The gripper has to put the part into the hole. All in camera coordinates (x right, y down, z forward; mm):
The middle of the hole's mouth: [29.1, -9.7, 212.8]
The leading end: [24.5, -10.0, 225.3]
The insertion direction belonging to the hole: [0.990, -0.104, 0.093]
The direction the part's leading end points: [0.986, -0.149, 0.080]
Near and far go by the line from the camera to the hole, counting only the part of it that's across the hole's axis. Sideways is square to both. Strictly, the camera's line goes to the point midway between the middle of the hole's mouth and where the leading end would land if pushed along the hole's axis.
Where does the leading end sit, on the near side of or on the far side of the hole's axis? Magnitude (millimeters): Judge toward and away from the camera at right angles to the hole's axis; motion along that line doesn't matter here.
Far side, 13 mm
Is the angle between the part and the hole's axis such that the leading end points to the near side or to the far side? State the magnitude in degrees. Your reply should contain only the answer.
Near side, 1°
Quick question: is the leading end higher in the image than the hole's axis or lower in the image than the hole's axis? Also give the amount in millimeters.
0 mm
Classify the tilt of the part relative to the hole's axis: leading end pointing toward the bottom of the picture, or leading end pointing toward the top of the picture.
Up
